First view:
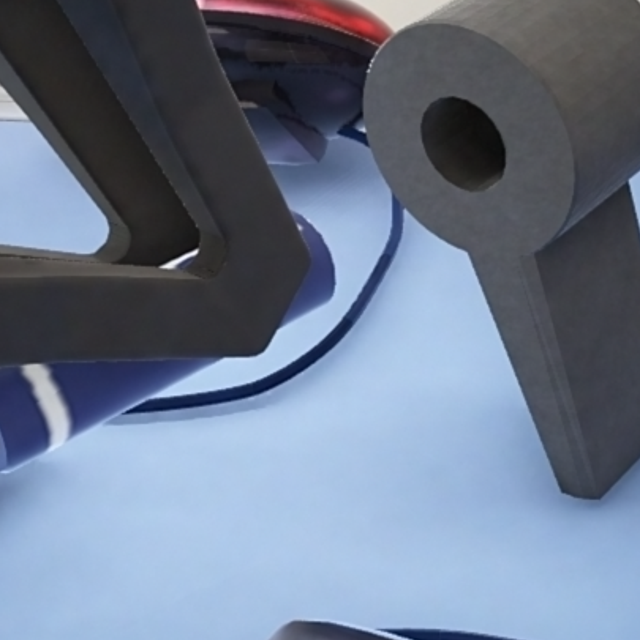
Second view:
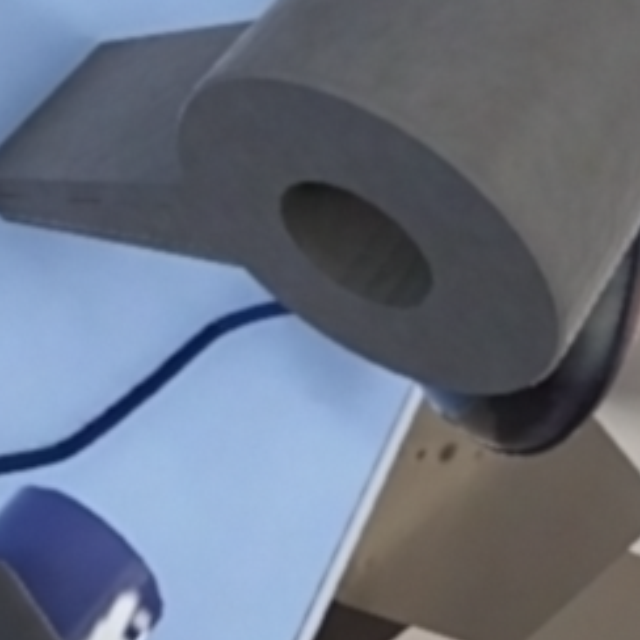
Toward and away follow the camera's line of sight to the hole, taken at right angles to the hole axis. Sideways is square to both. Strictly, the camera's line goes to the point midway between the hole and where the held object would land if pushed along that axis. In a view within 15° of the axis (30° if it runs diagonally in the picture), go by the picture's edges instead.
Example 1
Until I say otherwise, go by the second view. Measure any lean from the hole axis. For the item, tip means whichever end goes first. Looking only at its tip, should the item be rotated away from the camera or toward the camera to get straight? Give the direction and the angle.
Toward the camera, 8°
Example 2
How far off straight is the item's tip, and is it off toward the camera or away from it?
8°, away from the camera
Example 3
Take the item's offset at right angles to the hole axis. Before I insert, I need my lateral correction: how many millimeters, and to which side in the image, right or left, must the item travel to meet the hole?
2.2 mm, right
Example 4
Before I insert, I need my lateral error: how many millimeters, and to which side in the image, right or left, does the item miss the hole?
2.2 mm, left
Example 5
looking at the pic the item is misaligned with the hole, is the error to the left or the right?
to the left
